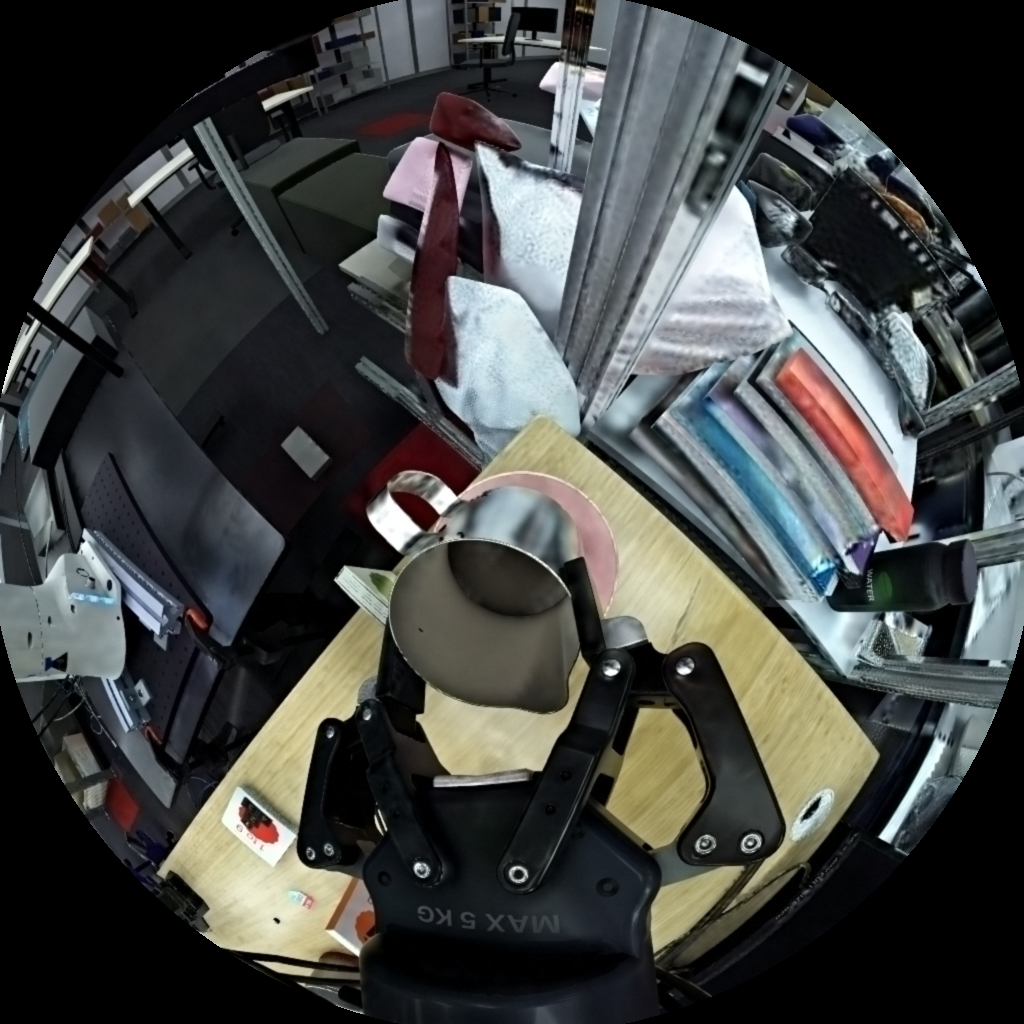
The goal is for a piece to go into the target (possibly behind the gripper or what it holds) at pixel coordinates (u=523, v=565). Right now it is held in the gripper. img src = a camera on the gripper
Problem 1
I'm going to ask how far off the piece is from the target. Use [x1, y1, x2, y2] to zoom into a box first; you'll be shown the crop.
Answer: [320, 340, 730, 750]
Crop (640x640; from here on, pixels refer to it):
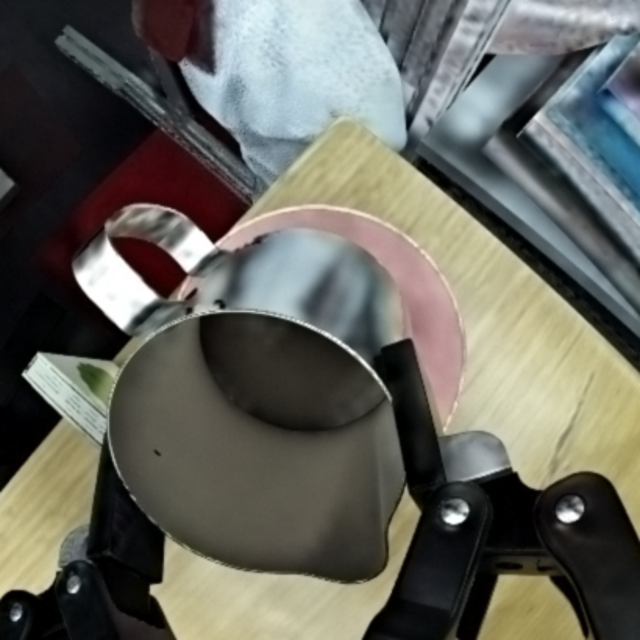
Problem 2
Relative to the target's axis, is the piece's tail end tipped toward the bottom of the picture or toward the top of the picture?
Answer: Down
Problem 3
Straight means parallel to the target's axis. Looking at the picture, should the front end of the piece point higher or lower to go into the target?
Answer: lower
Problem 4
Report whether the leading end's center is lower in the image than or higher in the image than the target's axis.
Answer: Higher
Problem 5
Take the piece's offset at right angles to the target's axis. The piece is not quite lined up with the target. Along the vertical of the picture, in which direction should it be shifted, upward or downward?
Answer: Downward
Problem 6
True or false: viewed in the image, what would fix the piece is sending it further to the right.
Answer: True
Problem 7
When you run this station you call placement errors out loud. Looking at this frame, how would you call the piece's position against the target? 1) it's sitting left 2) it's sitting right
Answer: 1
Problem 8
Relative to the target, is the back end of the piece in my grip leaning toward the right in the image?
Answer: No
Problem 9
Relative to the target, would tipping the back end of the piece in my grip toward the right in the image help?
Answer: Yes
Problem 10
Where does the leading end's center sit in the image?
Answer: (301, 336)
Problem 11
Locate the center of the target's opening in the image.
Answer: (318, 352)
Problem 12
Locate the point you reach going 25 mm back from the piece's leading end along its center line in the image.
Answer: (290, 362)
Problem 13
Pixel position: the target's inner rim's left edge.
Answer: (169, 350)
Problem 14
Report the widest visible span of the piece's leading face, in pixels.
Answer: 216 px
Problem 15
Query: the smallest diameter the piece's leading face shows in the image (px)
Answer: 201 px
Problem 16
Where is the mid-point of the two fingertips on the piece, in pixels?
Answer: (260, 388)
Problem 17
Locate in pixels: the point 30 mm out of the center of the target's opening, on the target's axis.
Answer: (323, 347)
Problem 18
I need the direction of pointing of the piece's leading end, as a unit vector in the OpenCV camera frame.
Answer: [0.14, -0.21, 0.97]
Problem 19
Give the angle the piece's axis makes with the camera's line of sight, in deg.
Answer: 21°
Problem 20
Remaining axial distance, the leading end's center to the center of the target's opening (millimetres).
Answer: Can't tell exactly when looking along the axis: roughly 9 to 33 mm. A look from the side would help.
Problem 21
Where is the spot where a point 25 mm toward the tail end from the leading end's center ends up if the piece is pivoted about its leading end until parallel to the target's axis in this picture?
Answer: (303, 330)
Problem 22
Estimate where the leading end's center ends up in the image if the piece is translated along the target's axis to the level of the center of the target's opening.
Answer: (299, 342)
